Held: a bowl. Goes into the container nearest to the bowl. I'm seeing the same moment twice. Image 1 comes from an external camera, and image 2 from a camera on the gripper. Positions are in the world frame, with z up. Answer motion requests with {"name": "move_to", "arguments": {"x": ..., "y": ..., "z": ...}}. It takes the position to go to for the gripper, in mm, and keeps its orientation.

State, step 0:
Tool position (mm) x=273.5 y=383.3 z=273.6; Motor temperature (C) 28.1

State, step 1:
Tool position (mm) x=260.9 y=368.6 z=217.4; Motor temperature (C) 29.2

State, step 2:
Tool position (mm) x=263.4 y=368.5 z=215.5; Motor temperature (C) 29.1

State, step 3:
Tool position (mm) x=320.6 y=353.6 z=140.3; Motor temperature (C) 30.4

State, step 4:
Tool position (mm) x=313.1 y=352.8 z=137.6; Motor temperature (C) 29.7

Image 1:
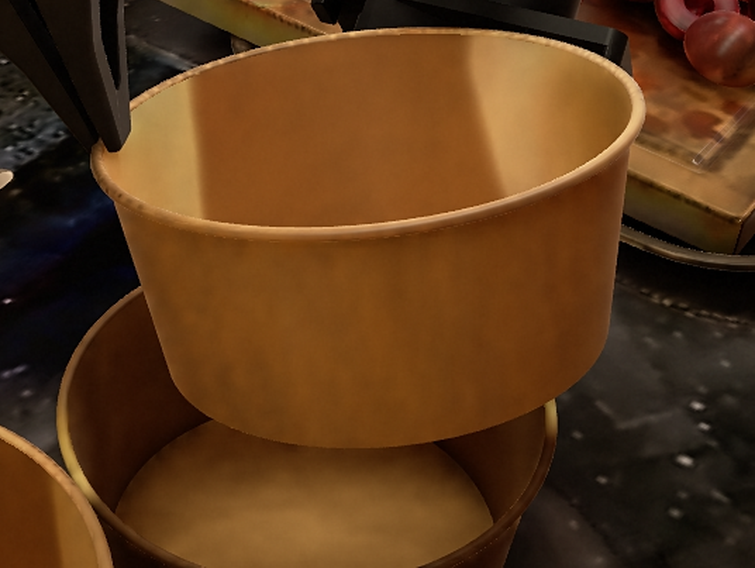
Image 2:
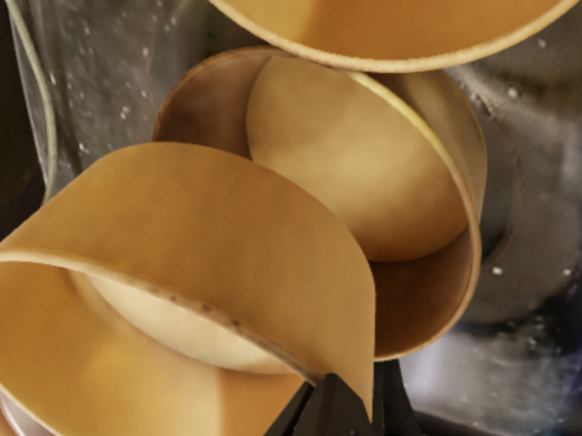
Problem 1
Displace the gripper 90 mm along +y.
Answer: {"name": "move_to", "arguments": {"x": 313.1, "y": 442.8, "z": 137.6}}
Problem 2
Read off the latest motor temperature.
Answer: 29.7 C
